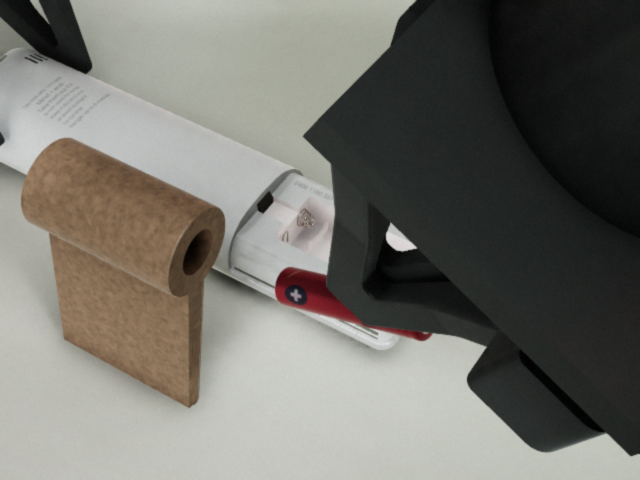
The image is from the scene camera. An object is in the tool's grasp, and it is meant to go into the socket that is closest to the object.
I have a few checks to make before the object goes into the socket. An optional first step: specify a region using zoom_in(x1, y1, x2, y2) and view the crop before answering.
zoom_in(110, 150, 350, 390)
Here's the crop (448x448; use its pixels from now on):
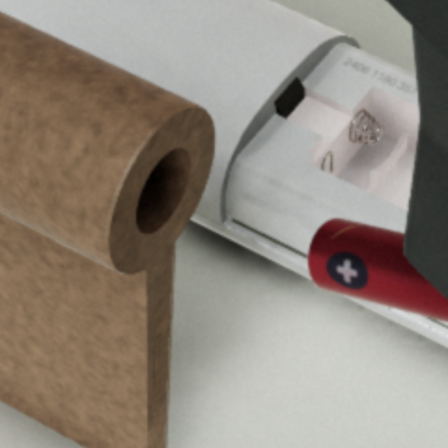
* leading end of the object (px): (322,251)
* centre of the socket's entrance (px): (163,191)
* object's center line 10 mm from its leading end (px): (379,265)
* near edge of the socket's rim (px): (145,182)
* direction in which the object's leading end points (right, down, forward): [-0.79, -0.17, 0.59]
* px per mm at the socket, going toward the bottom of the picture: 6.8
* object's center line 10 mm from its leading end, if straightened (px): (384,282)
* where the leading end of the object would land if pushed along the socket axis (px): (148,166)
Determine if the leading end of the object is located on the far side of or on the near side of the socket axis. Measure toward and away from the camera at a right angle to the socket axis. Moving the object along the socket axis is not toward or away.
near side
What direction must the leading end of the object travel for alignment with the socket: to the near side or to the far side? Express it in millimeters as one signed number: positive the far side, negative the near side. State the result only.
8.2
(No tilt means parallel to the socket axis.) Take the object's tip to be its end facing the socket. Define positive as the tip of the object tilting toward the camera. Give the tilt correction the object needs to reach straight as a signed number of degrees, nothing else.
19
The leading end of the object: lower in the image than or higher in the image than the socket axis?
higher
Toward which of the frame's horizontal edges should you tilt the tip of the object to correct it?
Toward the top edge
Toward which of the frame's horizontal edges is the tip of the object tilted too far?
Toward the bottom edge
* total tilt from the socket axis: 21°
